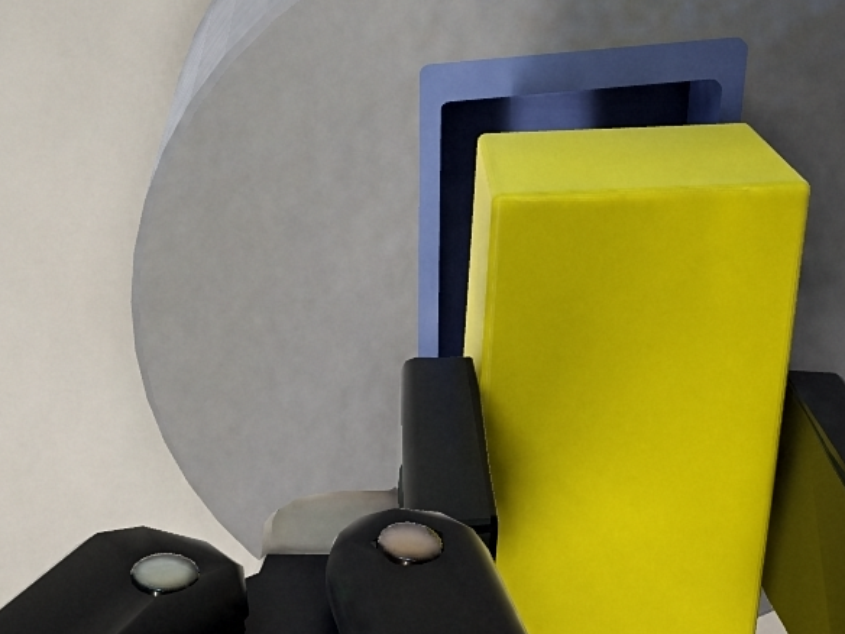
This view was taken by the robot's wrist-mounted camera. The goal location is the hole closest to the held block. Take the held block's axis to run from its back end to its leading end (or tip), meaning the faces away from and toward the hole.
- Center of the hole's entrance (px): (568,325)
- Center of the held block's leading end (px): (590,378)
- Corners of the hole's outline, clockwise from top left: (440,87), (723,82), (678,535), (435,535)
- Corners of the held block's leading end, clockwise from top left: (477,116), (750,125), (691,620), (446,608)
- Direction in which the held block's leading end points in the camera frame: [0.05, -0.31, 0.95]
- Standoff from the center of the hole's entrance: 12.7 mm
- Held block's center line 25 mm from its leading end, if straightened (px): (620,509)
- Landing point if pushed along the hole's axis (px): (577,323)

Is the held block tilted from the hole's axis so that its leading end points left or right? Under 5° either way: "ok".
ok

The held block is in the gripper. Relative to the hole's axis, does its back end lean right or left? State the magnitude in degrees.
Right, 2°

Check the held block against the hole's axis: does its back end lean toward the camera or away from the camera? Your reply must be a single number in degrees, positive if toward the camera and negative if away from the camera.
10

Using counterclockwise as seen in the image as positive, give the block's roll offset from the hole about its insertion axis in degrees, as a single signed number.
-3
